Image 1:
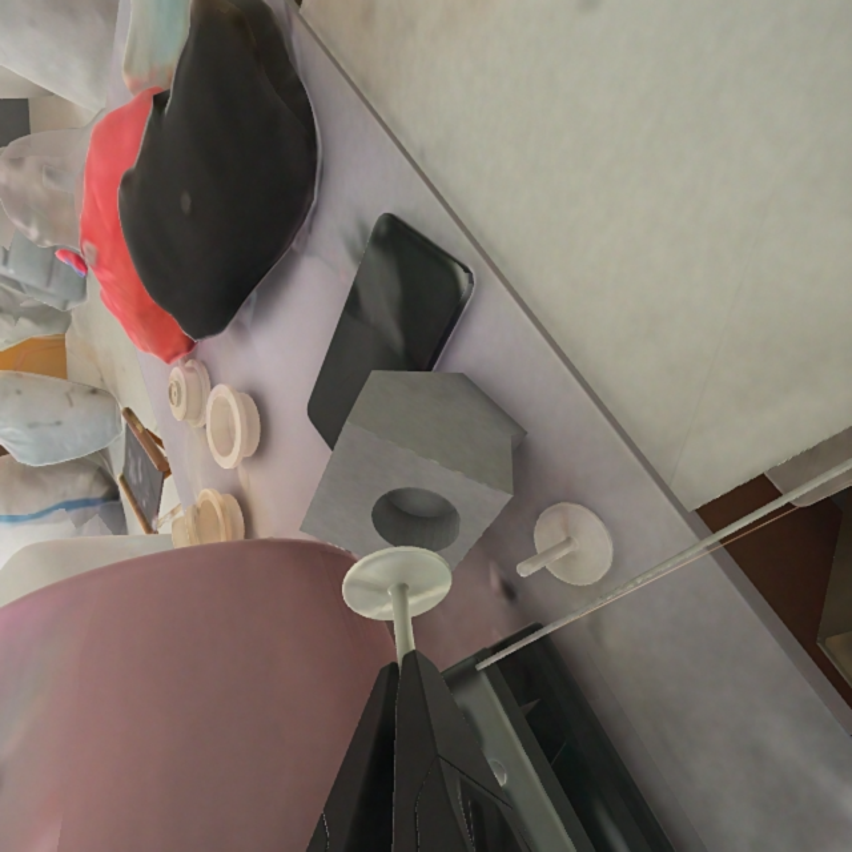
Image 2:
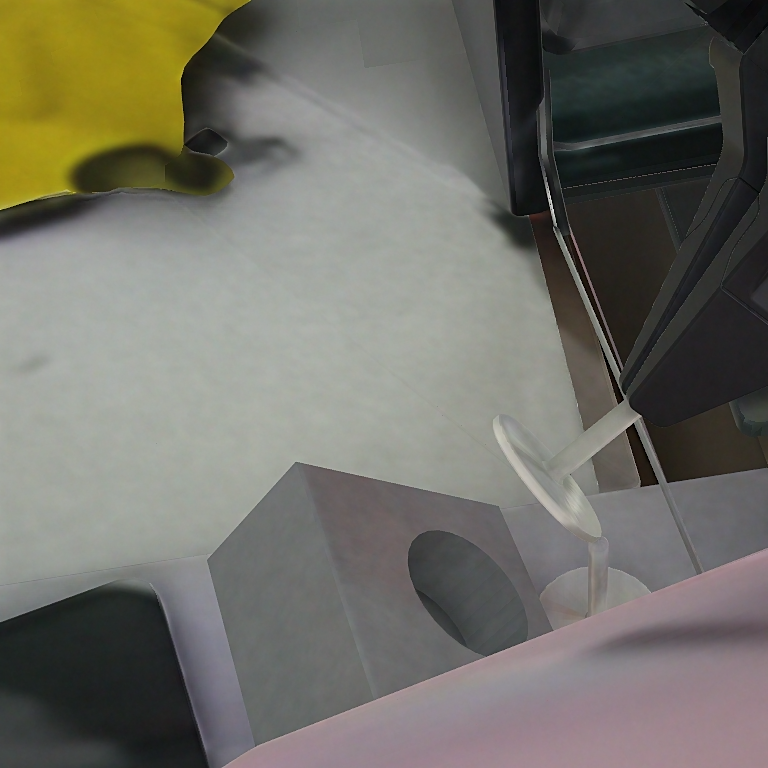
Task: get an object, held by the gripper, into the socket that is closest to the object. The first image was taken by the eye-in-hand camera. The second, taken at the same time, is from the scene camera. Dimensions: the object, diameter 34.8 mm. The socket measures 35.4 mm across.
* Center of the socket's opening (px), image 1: (415, 522)
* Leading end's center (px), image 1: (397, 582)
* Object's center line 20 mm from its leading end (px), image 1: (404, 641)
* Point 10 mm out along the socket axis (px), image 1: (411, 541)
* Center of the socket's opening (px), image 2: (469, 592)
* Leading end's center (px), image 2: (543, 480)
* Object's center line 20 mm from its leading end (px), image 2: (613, 423)
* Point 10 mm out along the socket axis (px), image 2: (495, 568)
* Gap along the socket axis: 0.034 m
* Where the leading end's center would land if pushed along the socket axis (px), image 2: (449, 568)
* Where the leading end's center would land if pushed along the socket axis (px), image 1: (413, 508)
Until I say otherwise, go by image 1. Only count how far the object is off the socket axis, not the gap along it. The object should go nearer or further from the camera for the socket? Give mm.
Further, 7 mm.
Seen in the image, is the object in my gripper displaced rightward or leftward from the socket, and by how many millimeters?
Leftward, 2 mm
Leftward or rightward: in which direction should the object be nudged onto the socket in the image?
Rightward
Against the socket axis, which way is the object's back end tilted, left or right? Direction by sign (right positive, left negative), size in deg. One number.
+16
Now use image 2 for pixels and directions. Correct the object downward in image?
Yes
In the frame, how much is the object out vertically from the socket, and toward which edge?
7 mm, toward the top edge
